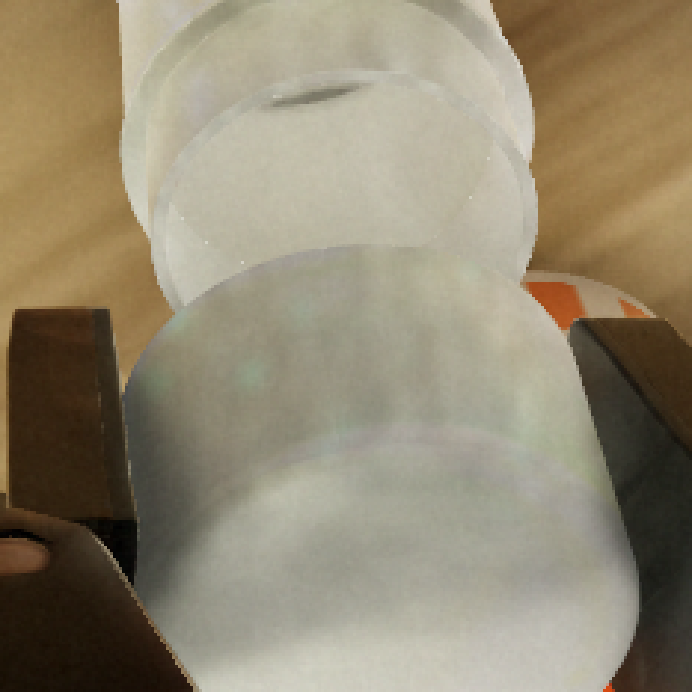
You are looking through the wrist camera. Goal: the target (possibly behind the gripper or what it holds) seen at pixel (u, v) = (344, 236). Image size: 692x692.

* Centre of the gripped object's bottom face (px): (346, 419)
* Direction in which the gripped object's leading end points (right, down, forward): [0.00, -0.58, 0.81]
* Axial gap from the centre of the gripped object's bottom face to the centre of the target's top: 18.1 mm
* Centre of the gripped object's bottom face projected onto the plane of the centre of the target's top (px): (316, 266)
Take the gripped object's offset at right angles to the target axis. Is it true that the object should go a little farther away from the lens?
No
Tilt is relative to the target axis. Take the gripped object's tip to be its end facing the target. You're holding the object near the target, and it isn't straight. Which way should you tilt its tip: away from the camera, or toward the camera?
away
